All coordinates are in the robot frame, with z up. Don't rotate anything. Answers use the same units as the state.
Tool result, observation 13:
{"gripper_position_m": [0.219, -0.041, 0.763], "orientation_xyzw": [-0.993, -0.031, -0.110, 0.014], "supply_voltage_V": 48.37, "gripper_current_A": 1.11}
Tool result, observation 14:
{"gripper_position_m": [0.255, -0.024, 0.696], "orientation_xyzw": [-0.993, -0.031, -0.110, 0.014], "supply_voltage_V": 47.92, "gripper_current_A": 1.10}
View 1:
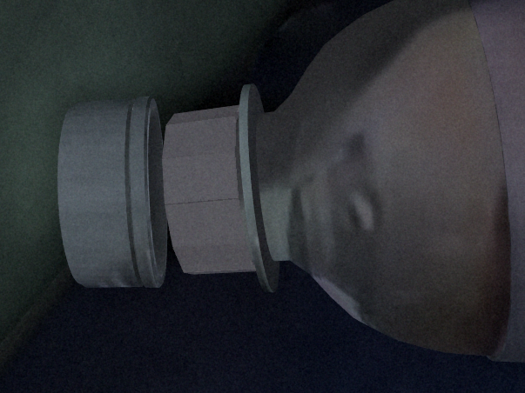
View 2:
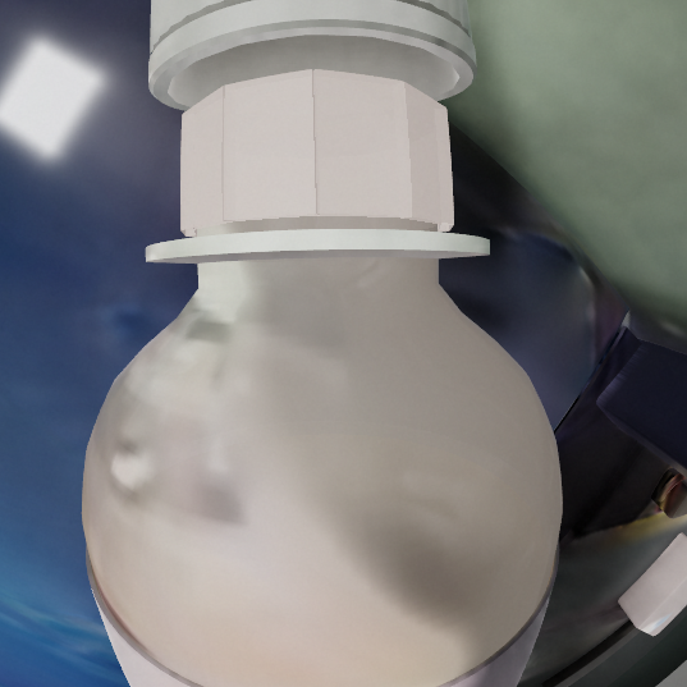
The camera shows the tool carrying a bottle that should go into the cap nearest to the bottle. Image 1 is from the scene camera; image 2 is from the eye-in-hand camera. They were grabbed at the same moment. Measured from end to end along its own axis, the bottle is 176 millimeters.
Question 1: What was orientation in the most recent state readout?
[-0.993, -0.031, -0.110, 0.014]
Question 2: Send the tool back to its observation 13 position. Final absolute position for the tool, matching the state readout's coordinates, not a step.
[0.219, -0.041, 0.763]
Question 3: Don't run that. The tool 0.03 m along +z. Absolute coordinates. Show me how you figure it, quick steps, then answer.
Now at [0.255, -0.024, 0.696]
Move by [0.000, 0.000, 0.030]
x: 0.255 + 0.000 = 0.255
y: -0.024 + 0.000 = -0.024
z: 0.696 + 0.030 = 0.726
So: [0.255, -0.024, 0.726]
